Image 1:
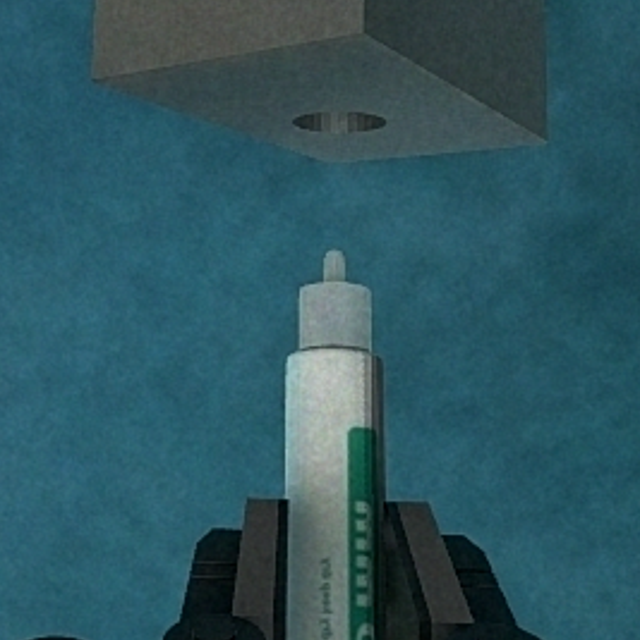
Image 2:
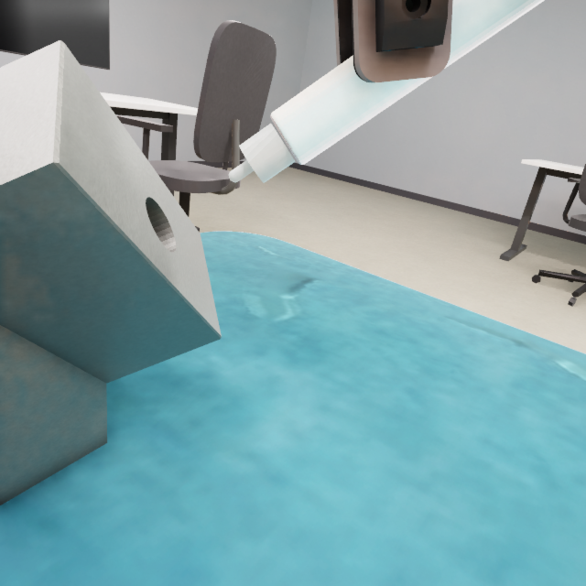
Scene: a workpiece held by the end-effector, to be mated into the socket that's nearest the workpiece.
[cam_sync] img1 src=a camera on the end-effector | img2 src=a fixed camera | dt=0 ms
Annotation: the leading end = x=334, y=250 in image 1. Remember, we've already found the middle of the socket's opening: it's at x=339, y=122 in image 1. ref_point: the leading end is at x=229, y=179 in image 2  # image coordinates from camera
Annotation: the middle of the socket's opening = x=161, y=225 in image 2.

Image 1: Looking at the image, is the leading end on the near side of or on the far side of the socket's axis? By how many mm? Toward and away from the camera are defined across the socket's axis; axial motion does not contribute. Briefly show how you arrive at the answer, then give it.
Image 1: leading end at x=334, y=250, socket at x=339, y=122
Image 2: leading end at x=229, y=179, socket at x=161, y=225
Let g be the gap along the axis, d the offset away from image 1's camera, and s the offset to the right in image 1
s ≈ -0.6 mm
In image 1 it looks 22.4 mm out along the axis: 0.97 g + 0.22 d = 22.4
In image 2 it looks -4.4 mm across the axis (down is positive): 0.98 d - 0.22 s = -4.4
Solving: g = 24.1 mm, d = -4.6 mm
=> 4.6 mm to the near side
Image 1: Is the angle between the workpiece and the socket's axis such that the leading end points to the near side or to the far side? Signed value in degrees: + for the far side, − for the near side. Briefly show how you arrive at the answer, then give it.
If it were straight, the workpiece would be seen about 84° from end-on
It's seen about 73° from end-on
Its back end leans 84 - 73 = 11° to the near side, so its leading end points to the far side
=> 11
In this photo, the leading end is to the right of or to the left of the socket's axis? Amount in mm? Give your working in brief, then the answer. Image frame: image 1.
Leading end at x=334, y=250, socket at x=339, y=122
Gap along the axis ≈ 24.1 mm
Pushed straight in, it lands at x=336, y=117
Its miss has a component of 3.3 px left
Scale that way ≈ 5.53 px/mm
Offset = 3.3 / 5.53 = 0.6 mm
=> 0.6 mm left
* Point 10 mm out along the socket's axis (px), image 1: x=338, y=176
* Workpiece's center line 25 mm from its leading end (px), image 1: x=335, y=392
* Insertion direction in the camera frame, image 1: [0.03, -0.99, 0.15]
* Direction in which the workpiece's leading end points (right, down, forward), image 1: [0.03, -0.94, 0.35]
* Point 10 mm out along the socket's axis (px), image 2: x=192, y=212
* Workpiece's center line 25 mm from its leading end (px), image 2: x=303, y=128
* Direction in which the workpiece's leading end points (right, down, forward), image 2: [-0.84, 0.53, 0.15]
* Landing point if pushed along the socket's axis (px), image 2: x=153, y=211
